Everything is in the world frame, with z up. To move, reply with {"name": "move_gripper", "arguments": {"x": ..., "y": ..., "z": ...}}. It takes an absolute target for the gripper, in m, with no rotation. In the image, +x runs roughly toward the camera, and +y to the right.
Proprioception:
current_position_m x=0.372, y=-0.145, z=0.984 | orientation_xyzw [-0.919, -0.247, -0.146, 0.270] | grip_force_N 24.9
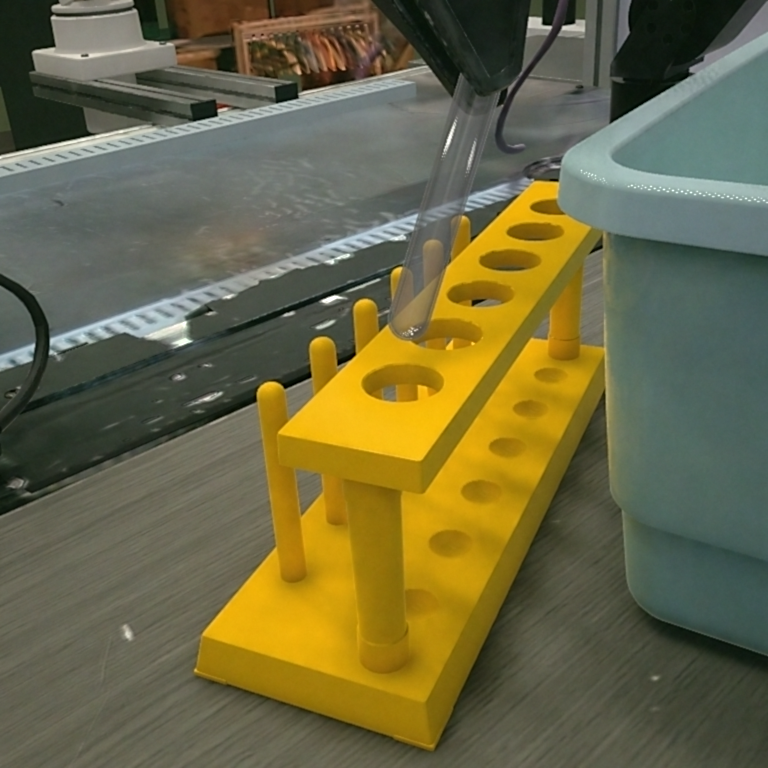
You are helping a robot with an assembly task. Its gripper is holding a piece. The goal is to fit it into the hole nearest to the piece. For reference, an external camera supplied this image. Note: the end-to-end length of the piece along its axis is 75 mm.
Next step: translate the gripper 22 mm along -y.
{"name": "move_gripper", "arguments": {"x": 0.372, "y": -0.167, "z": 0.984}}
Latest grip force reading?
24.9 N
